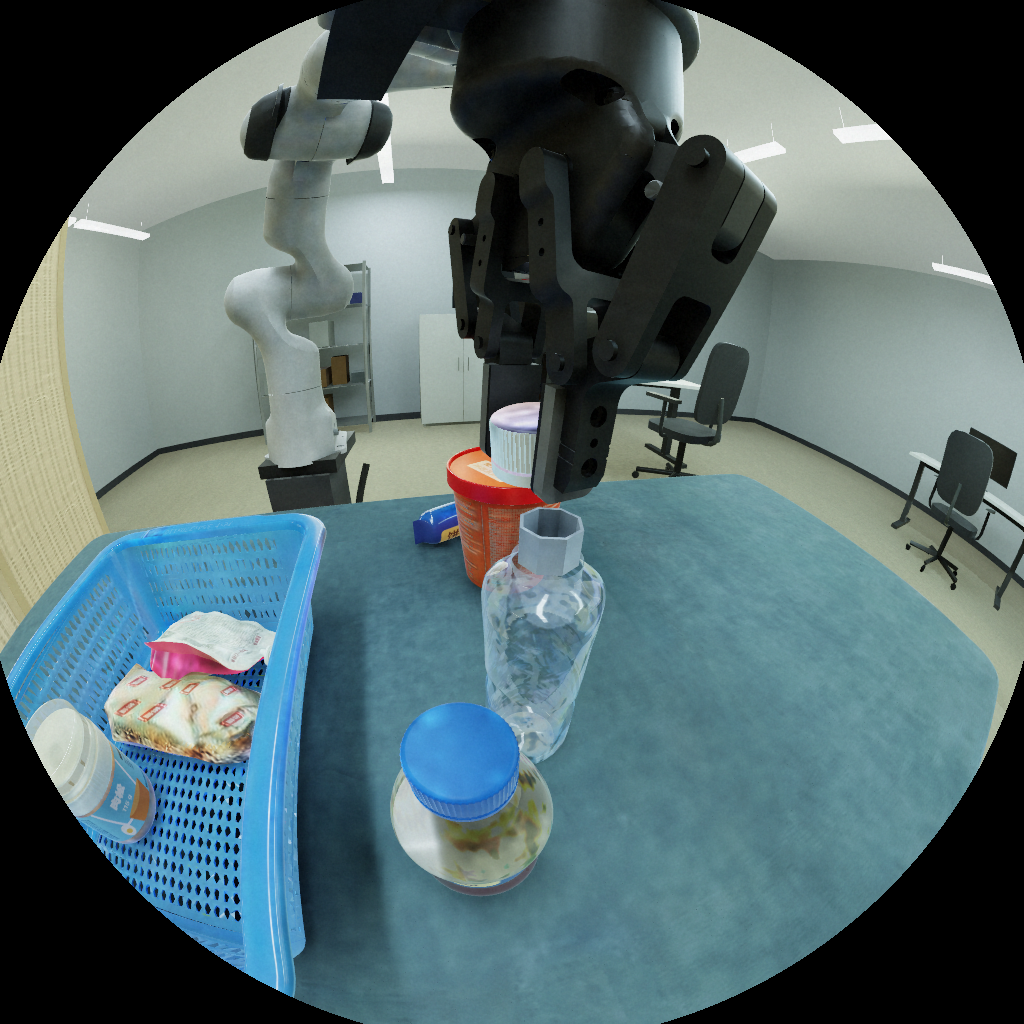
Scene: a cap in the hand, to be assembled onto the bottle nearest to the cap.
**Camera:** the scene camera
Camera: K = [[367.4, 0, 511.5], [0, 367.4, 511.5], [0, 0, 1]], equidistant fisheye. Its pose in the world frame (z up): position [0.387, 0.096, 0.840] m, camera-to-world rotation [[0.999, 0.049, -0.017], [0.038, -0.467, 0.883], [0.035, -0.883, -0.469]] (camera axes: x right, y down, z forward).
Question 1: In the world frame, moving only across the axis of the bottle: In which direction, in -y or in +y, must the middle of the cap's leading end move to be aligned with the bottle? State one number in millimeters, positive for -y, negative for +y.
0.9
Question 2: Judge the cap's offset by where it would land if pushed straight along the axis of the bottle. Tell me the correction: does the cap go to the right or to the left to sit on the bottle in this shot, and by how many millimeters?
To the right, 7.8 millimeters
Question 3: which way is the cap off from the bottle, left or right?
left
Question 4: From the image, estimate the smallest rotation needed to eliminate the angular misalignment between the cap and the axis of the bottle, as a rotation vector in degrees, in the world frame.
[-8, 4, 0]
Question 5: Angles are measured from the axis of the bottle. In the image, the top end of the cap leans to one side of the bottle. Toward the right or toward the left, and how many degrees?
Toward the left, 4°
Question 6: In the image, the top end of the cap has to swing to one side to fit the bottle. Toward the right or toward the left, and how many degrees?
Toward the right, 4°
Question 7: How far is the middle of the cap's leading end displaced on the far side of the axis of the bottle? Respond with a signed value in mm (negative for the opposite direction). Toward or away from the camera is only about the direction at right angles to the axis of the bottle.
0.3
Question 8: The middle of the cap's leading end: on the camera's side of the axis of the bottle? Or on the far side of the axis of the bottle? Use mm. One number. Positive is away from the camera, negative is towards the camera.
0.3
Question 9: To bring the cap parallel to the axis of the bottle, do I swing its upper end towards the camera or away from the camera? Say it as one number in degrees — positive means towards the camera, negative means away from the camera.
-8
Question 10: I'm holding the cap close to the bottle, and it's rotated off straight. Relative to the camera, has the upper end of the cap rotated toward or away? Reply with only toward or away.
toward
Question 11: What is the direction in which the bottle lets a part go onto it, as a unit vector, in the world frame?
[0.00, 0.00, -1.00]
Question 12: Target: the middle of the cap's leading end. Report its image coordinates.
(535, 465)
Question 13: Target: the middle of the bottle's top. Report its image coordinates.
(551, 522)
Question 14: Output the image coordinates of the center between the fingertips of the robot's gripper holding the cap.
(533, 455)
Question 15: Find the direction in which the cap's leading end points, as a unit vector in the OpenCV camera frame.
[0.05, 0.81, 0.58]
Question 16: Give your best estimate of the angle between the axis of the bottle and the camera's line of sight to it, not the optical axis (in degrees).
61
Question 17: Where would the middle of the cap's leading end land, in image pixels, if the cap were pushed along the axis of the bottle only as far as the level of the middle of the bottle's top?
(531, 520)
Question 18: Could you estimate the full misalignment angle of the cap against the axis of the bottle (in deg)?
9
